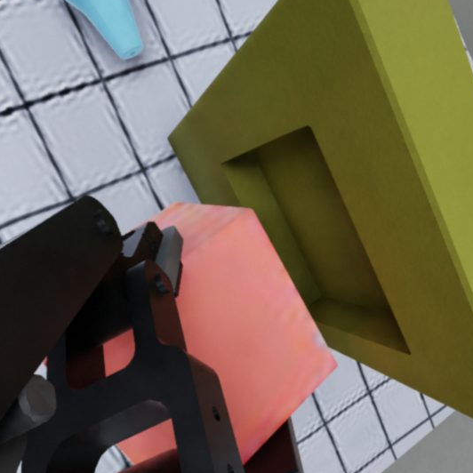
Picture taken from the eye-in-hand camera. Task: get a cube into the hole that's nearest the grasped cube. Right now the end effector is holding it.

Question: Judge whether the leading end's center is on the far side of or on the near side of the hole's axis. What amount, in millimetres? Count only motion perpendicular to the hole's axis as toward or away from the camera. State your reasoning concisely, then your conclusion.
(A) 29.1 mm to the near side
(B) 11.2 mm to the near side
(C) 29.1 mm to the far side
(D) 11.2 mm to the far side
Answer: Leading end at (250, 276), hole at (299, 245)
Gap along the axis ≈ 13.3 mm
Pushed straight in, it lands at (276, 260)
Its miss has a component of 28.2 px to the far side
Scale that way ≈ 0.97 px/mm
Offset = 28.2 / 0.97 = 29.1 mm
Answer: C
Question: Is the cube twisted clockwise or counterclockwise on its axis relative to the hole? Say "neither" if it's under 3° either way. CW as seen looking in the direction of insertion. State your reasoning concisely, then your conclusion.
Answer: Across its leading end, its midline runs from (206, 202) to (287, 340)
Matched to the hole, that would run from (202, 202) to (293, 343)
So it's rolled about 8° clockwise
Answer: clockwise
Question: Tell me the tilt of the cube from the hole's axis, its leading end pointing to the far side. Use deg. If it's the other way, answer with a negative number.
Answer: 3
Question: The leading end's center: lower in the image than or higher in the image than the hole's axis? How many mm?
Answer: lower, 0.2 mm
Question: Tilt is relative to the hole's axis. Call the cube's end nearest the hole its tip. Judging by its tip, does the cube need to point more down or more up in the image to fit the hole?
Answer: down
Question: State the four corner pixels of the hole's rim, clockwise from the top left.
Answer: (220, 164), (307, 119), (415, 362), (295, 313)
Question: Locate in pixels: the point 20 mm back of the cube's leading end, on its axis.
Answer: (212, 307)
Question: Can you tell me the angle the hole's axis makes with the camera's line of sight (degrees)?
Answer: 66°
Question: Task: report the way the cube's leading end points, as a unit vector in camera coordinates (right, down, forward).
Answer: [0.75, -0.57, 0.34]
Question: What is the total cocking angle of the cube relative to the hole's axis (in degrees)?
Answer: 7°
